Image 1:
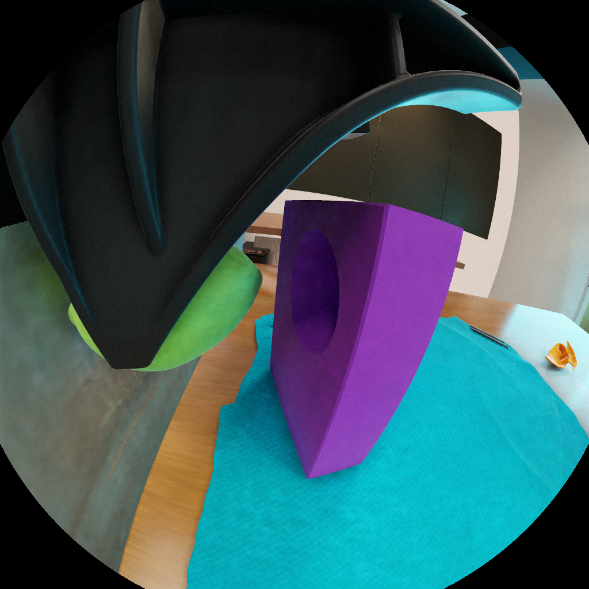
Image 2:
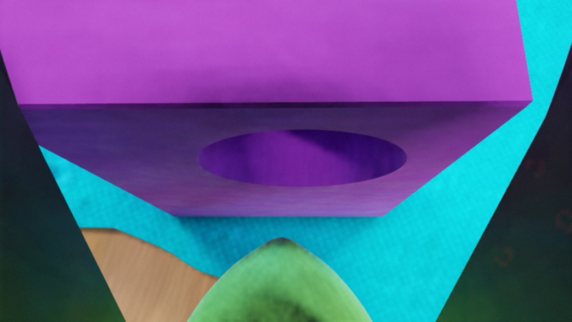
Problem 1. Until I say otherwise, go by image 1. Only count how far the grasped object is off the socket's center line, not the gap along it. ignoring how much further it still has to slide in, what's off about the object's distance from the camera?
it's too far
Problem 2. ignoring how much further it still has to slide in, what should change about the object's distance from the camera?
make it closer
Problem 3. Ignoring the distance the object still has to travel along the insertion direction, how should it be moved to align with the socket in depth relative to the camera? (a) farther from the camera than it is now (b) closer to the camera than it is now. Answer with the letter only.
b
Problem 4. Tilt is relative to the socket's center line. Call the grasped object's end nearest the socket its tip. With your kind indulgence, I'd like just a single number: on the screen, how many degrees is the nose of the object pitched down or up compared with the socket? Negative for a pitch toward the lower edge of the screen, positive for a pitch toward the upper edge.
+10°
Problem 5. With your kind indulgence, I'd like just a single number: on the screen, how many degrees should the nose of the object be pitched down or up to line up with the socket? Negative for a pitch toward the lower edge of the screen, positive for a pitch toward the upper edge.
-10°
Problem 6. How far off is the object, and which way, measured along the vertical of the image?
5.2 mm toward the top
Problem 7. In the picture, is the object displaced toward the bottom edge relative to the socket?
No
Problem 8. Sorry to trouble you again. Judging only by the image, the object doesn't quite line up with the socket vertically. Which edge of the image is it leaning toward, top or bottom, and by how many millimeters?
Top, 5.2 mm
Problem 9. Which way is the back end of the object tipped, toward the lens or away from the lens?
Away from the lens
